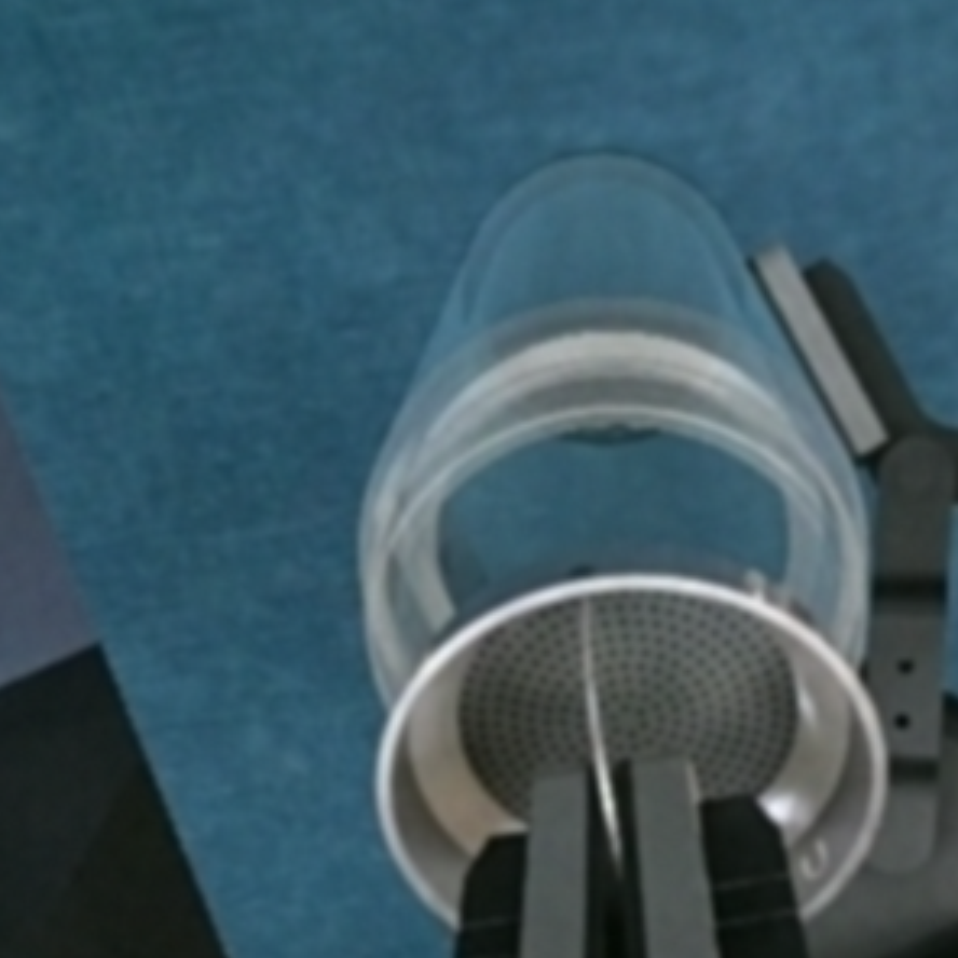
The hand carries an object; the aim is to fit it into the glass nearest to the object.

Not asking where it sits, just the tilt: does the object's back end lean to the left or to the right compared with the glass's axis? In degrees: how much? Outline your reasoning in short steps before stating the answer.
Leading end at (628,720)
10 mm back along its center line: (631,775)
If it were straight, that would be at (631,770)
The difference has a component of 0.0 px to the right
At about 9.69 px/mm, that's 0.0 / 9.69 = 0.0 mm
Its back end leans asin(0.0 / 10) = 0° that way
So: 0°

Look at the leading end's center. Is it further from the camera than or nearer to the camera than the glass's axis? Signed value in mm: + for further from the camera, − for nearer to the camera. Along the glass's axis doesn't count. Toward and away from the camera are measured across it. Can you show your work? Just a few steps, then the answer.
Leading end at (628,720), glass at (617,647)
Gap along the axis ≈ 18.7 mm
Pushed straight in, it lands at (624,642)
Its miss has a component of 4.3 px nearer to the camera
Scale that way ≈ 7.24 px/mm
Offset = 4.3 / 7.24 = 0.6 mm
So: -0.6

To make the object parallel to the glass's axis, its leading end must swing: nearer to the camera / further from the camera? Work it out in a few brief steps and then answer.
If it were straight, the object would be seen about 31° from end-on
It's seen about 35° from end-on
Its back end leans 35 - 31 = 4° further from the camera, so its leading end points nearer to the camera
So: further
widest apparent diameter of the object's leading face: 382 px
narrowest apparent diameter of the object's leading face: 316 px
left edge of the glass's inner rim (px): (391,658)
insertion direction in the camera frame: [-0.03, -0.52, 0.85]
